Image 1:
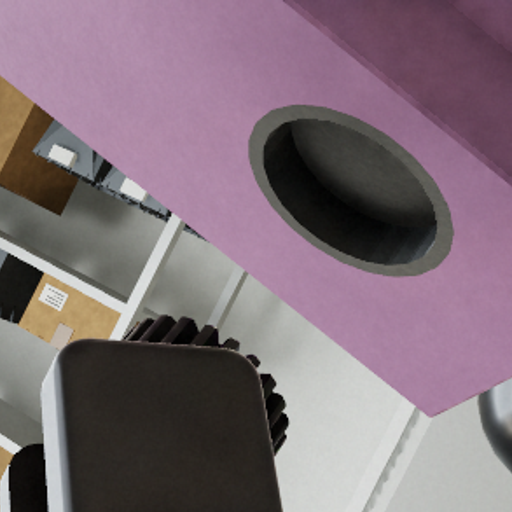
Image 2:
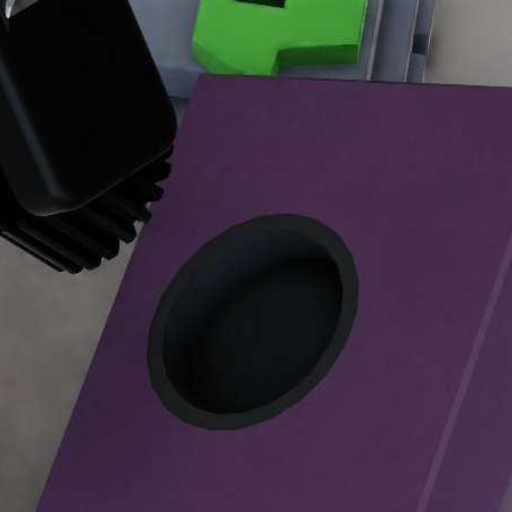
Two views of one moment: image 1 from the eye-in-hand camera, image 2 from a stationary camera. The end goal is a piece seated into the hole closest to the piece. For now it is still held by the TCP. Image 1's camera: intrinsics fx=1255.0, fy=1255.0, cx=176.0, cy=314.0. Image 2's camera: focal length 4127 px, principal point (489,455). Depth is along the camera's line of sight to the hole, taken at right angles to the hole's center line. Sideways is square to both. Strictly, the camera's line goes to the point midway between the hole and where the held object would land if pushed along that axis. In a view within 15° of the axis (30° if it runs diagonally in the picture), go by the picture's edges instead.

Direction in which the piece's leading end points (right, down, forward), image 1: [0.50, -0.61, 0.62]

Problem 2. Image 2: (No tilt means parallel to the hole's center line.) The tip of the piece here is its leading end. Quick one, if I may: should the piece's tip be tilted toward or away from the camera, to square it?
Away

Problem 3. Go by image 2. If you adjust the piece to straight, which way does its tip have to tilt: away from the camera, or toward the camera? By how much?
Away from the camera, 10 degrees

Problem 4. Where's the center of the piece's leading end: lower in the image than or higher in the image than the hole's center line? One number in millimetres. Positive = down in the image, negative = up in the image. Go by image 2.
0.1

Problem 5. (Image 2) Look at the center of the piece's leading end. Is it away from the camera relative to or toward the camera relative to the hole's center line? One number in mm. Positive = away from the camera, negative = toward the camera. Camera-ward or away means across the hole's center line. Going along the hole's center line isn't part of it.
-0.2

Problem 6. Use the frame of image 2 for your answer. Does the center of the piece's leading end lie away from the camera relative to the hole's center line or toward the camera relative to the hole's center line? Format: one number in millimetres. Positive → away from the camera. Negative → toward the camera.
-0.2
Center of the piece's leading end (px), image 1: (205,388)
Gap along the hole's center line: 32.6 mm

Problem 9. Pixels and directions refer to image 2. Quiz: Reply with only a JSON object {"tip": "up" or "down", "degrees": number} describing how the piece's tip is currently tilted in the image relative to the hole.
{"tip": "up", "degrees": 8}

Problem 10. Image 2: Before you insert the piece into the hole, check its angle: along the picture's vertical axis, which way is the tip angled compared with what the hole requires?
Up
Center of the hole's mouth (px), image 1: (347,194)
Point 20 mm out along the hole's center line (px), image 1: (264,309)
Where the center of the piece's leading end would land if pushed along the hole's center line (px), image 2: (251,322)
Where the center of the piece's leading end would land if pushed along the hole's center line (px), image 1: (345,194)
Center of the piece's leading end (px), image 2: (106,188)
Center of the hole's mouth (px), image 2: (251,320)
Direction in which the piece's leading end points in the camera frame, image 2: [0.64, 0.40, 0.65]
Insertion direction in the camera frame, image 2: [0.46, 0.44, 0.78]
